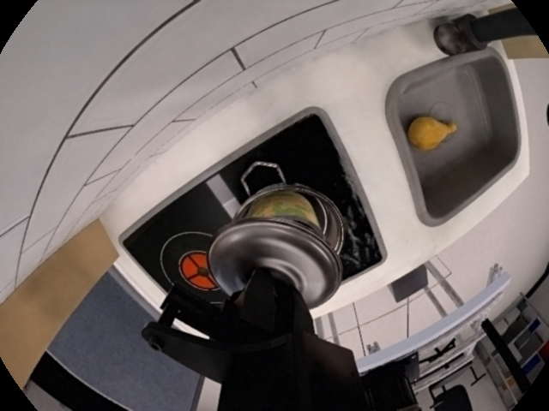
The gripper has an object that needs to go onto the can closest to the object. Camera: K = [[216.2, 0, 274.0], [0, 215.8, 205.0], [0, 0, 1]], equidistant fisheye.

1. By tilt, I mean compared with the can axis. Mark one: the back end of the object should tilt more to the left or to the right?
right
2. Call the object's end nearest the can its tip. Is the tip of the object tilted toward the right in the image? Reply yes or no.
yes
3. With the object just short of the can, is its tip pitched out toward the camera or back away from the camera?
Out toward the camera
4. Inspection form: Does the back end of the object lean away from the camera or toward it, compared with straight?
The back end leans 7° away from the camera.
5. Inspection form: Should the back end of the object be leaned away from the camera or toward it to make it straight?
The back end should be leaned 7° toward the camera.
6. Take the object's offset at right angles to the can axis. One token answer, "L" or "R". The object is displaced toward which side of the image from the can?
L
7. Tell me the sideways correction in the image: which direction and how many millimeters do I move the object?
Right, 8.2 mm
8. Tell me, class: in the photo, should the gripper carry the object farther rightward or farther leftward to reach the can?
It should carry it farther rightward.
